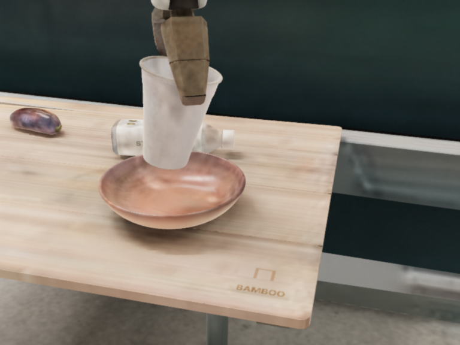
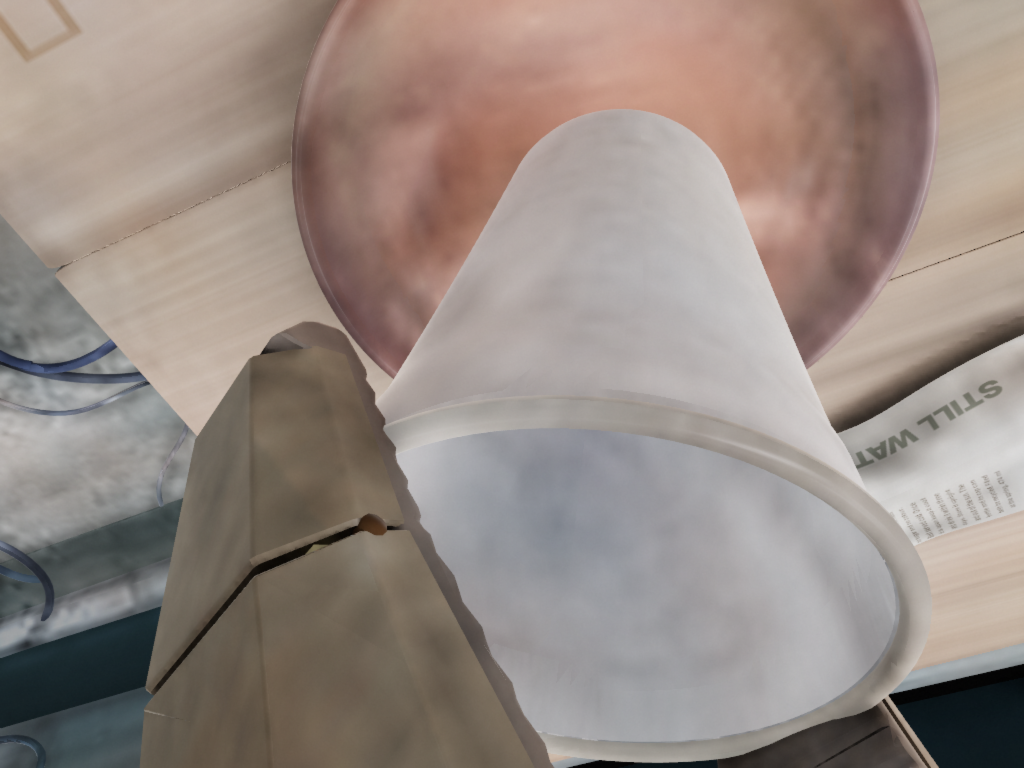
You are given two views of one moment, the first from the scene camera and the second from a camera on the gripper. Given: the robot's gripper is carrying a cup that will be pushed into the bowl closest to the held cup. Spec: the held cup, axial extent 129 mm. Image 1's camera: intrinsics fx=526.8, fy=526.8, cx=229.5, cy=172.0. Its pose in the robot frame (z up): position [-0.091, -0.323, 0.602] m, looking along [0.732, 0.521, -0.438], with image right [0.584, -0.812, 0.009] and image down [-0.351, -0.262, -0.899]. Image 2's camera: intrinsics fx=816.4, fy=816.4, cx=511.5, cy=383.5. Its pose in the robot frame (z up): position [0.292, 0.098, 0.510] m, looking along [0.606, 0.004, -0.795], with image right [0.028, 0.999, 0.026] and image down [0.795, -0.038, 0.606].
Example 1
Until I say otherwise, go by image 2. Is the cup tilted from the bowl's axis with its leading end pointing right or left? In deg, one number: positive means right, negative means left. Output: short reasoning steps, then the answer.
Leading end at (618, 211)
50 mm back along its center line: (609, 327)
If it were straight, that would be at (646, 307)
The difference has a component of 41.9 px left
At about 4.36 px/mm, that's 41.9 / 4.36 = 9.6 mm
Its back end leans asin(9.6 / 50) = 11° that way, so its leading end points right
So: 11

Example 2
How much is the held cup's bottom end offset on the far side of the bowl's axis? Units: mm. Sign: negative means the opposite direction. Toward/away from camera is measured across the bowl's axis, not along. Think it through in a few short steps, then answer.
Image 2: leading end at (618, 211), bowl at (612, 210)
Image 1: leading end at (165, 159), bowl at (172, 178)
Let g be the gap along the axis, d the offset away from image 2's camera, and s the offset to the right in image 2
s ≈ 1.5 mm
In image 2 it looks 0.7 mm out along the axis: 0.45 g + 0.89 d - 0.01 s = 0.7
In image 1 it looks 27.5 mm out along the axis: 0.89 g + 0.41 d + 0.19 s = 27.5
Solving: g = 39.4 mm, d = -19.1 mm
So: -19.1
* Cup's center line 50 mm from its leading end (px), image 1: (171, 125)
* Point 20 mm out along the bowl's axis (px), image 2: (620, 238)
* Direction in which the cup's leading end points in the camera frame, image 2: [0.14, -0.69, 0.71]
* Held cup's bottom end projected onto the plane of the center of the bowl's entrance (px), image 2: (602, 157)
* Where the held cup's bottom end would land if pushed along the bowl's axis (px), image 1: (166, 184)

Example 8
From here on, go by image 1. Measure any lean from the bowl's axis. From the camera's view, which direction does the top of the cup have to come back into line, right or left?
Left

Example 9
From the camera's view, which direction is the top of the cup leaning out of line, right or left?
Right
